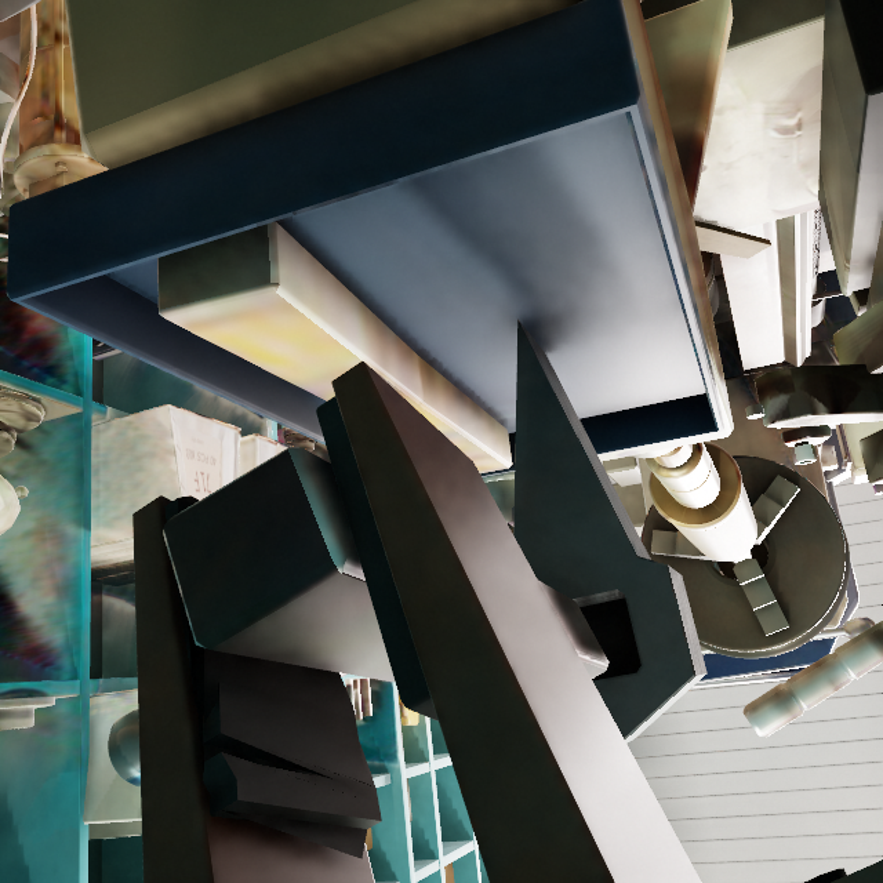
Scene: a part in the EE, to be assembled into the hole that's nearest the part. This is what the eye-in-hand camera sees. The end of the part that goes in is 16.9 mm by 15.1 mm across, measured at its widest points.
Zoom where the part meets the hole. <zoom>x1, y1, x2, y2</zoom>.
<zoom>420, 500, 680, 760</zoom>
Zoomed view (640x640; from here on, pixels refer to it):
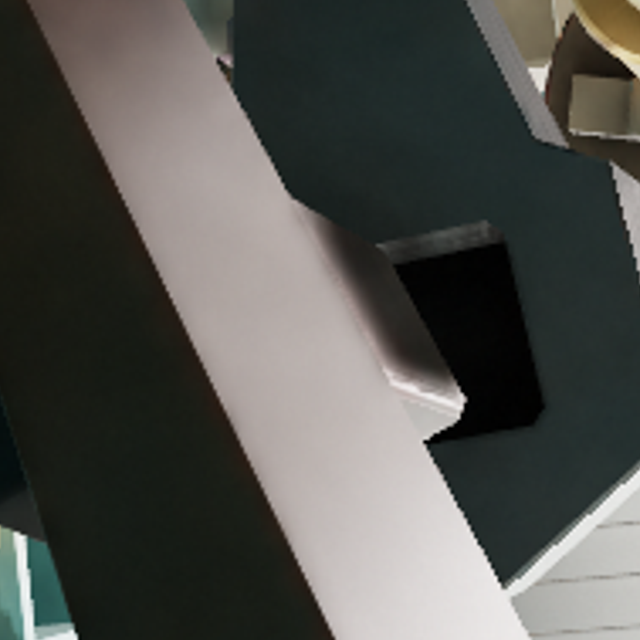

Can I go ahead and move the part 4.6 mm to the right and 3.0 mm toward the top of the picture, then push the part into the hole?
No. Swing the part's rear end 4 degrees to the right and 6 degrees toward the bottom of the picture, pivoting on its leading end. Twist it 18 degrees clockwise, as seen from its rear end. Then make that move, and slide it straight in.

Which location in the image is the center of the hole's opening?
(414, 340)

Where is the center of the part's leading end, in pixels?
(337, 379)

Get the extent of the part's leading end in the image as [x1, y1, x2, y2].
[206, 241, 477, 520]

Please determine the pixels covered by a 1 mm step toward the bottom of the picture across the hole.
12.7

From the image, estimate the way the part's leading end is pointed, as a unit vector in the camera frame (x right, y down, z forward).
[0.42, 0.32, 0.85]

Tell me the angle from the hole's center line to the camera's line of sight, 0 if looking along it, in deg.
12

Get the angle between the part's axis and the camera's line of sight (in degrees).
19

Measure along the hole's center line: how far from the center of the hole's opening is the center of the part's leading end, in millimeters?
Hard to tell when looking along the axis: roughly 0 to 20 mm. A side view would help.

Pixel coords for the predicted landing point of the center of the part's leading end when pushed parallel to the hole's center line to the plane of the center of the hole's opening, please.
(359, 379)
